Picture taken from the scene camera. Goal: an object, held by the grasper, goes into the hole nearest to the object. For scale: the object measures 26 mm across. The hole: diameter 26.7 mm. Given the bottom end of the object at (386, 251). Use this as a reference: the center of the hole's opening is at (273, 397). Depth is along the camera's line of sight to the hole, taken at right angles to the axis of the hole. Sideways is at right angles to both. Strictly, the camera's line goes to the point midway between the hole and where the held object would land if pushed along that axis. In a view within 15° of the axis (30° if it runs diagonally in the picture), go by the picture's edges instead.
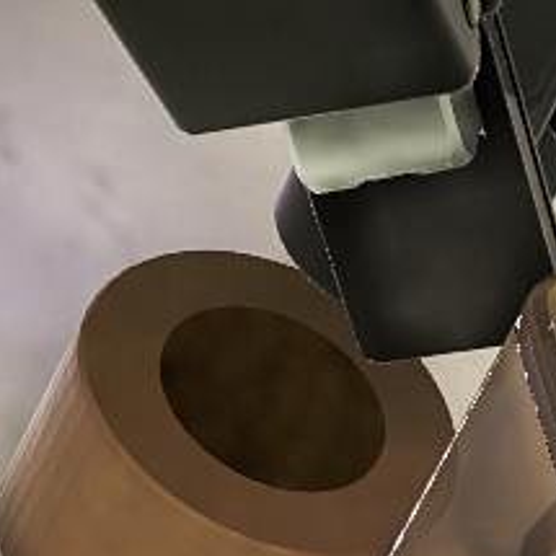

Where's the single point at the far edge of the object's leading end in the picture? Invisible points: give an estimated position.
(420, 193)
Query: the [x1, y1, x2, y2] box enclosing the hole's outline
[159, 306, 385, 492]
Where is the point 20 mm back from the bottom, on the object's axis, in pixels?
(462, 101)
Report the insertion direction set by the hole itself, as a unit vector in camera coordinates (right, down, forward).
[-0.37, 0.62, 0.70]
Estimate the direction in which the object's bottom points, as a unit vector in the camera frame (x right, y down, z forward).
[-0.35, 0.69, 0.63]
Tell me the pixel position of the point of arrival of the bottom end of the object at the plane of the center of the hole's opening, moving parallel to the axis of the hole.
(299, 405)
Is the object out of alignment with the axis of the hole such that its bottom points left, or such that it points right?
right
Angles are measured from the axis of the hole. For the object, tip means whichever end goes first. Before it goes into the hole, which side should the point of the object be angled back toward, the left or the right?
It should be angled back toward the left.
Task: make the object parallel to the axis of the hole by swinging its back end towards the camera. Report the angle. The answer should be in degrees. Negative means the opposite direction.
5
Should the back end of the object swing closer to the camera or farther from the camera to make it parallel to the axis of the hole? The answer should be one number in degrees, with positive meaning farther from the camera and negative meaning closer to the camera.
-5
